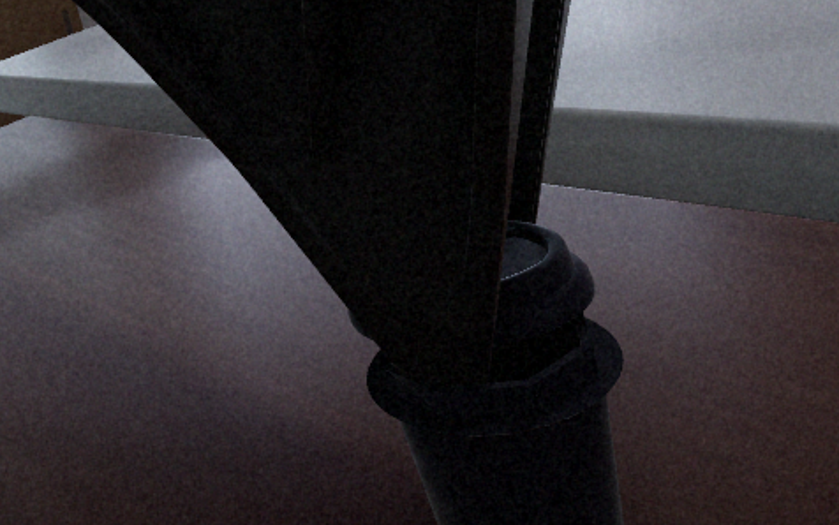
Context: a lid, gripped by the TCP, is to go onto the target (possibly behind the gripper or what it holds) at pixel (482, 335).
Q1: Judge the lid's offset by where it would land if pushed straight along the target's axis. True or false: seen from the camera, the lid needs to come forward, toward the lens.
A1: True

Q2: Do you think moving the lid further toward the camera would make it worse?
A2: No

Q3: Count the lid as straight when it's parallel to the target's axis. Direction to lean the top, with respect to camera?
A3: Toward the camera.

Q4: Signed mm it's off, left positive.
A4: 1 mm

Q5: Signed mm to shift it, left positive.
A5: -1 mm
